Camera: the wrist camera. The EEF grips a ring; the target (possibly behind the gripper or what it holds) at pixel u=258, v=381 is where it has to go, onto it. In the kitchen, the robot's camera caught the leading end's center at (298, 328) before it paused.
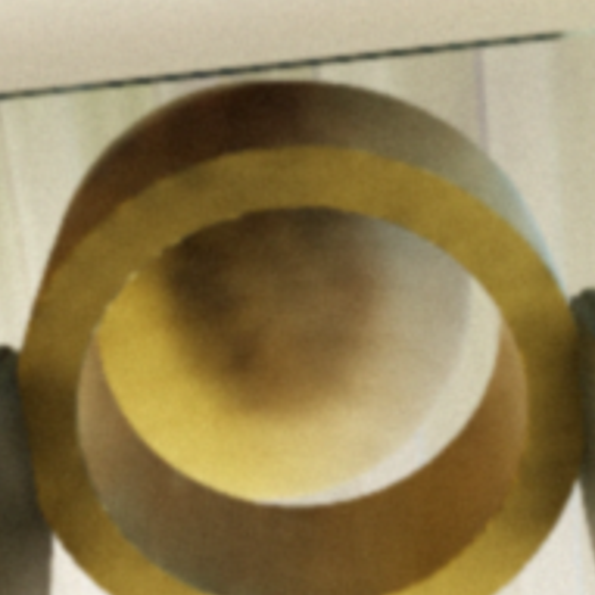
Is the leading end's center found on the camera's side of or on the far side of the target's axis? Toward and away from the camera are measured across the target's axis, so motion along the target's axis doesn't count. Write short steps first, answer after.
Leading end at (298, 328), target at (258, 381)
Gap along the axis ≈ 9.8 mm
Pushed straight on, it lands at (296, 280)
Its miss has a component of 101.0 px towards the camera
Scale that way ≈ 10.65 px/mm
Offset = 101.0 / 10.65 = 9.5 mm
So: camera's side
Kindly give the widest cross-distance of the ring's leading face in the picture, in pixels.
517 px
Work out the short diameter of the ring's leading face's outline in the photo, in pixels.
470 px
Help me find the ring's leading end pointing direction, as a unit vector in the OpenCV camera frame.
[0.01, -0.33, 0.94]
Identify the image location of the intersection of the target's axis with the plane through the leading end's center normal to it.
(258, 435)
